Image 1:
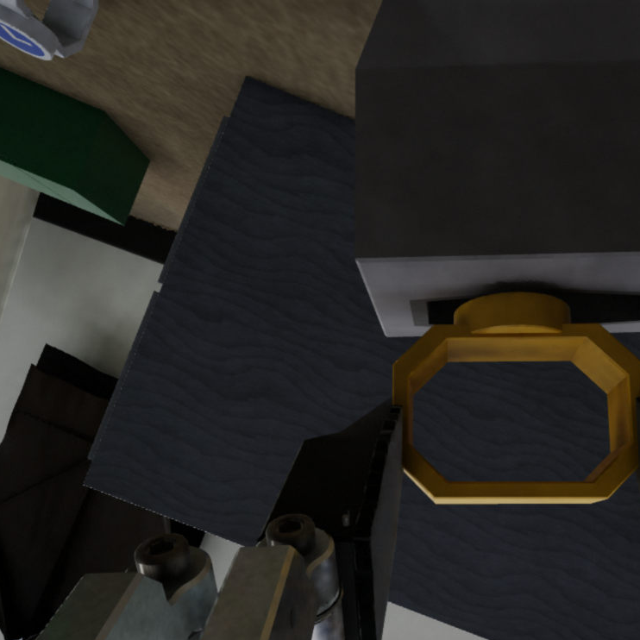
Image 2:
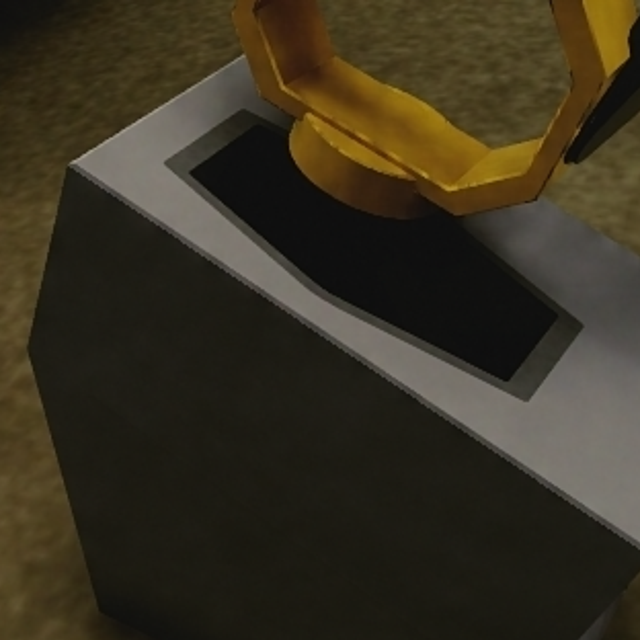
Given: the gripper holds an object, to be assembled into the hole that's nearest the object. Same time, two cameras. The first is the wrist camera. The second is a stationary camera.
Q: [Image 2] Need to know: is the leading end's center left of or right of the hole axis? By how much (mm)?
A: 5.2 mm left
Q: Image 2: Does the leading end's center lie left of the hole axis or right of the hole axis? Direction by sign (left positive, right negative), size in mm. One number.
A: 5.2
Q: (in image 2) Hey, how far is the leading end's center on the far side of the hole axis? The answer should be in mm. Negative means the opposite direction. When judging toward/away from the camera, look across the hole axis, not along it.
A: 11.7
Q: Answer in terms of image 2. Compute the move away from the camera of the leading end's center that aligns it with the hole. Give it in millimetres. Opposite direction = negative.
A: -11.7
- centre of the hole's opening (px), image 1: (542, 311)
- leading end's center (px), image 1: (511, 313)
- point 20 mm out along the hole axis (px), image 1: (545, 399)
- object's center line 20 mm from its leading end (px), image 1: (513, 407)
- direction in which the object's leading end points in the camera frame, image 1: [0.00, -0.98, 0.20]
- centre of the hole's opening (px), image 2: (374, 244)
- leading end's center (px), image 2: (367, 167)
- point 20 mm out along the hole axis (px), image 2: (429, 126)
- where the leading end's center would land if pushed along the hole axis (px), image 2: (360, 184)
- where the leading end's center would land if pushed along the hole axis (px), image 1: (510, 298)
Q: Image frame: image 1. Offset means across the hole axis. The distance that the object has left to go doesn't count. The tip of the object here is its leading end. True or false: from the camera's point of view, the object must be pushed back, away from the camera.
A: True
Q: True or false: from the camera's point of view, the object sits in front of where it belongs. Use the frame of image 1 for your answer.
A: True
